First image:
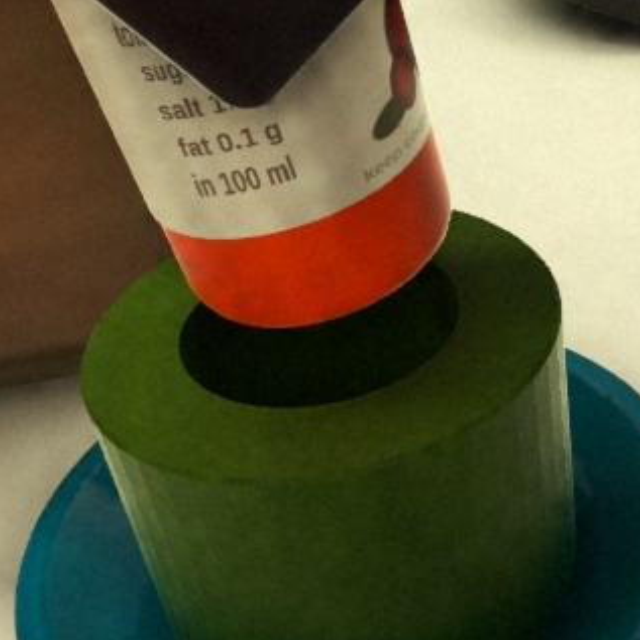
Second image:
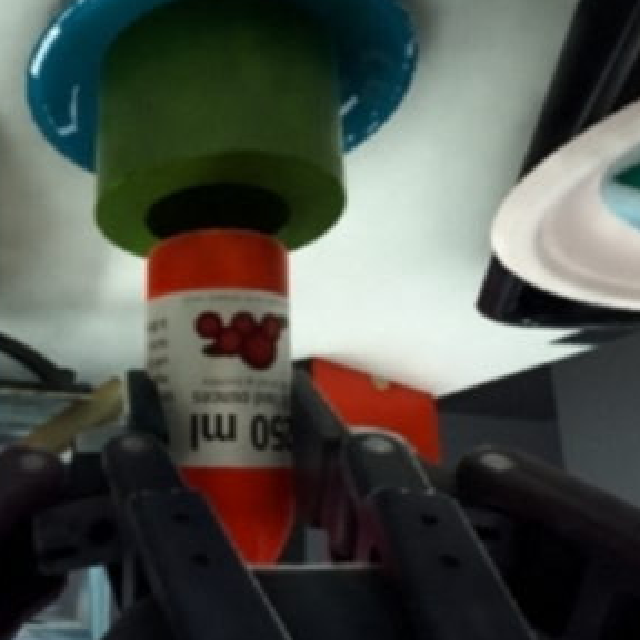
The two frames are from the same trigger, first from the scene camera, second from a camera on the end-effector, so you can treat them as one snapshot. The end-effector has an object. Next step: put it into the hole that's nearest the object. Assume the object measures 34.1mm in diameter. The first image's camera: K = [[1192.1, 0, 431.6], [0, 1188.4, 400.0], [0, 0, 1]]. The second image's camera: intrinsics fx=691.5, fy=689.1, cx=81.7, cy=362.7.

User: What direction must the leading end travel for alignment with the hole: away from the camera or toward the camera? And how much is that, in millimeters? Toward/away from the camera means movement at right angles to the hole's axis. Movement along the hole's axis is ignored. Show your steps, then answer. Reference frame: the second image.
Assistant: The second image: leading end at x=216, y=247, hole at x=216, y=219
The first image: leading end at x=324, y=253, hole at x=319, y=318
Let g be the gap along the axis, d the offset away from the second image's camera, and s the offset to the right in the second image
s ≈ -0.1 mm
In the second image it looks 6.7 mm out along the axis: 0.89 g + 0.45 d = 6.7
In the first image it looks 2.4 mm across the axis (right is positive): -0.97 d + 0.25 s = 2.4
Solving: g = 8.8 mm, d = -2.5 mm
So: Away, 2.5 mm
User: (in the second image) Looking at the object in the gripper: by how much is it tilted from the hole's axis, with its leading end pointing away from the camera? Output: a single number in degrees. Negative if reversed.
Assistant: -7
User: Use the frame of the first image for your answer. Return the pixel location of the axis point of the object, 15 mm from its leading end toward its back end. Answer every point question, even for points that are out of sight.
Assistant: x=286, y=148
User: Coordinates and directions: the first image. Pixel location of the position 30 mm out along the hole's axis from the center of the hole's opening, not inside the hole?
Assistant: x=271, y=97
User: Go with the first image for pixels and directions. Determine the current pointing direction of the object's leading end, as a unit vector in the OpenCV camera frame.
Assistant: [0.24, 0.73, 0.64]
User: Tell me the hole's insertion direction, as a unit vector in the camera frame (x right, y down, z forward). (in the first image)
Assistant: [0.12, 0.78, 0.62]
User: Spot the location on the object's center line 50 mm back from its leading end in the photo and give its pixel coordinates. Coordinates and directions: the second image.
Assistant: x=217, y=453
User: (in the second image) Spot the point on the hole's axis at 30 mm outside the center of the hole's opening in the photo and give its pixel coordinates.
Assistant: x=218, y=333
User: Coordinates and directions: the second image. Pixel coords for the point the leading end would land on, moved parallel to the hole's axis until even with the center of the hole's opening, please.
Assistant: x=215, y=214
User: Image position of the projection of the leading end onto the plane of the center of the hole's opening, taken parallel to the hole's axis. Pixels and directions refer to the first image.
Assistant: x=336, y=311
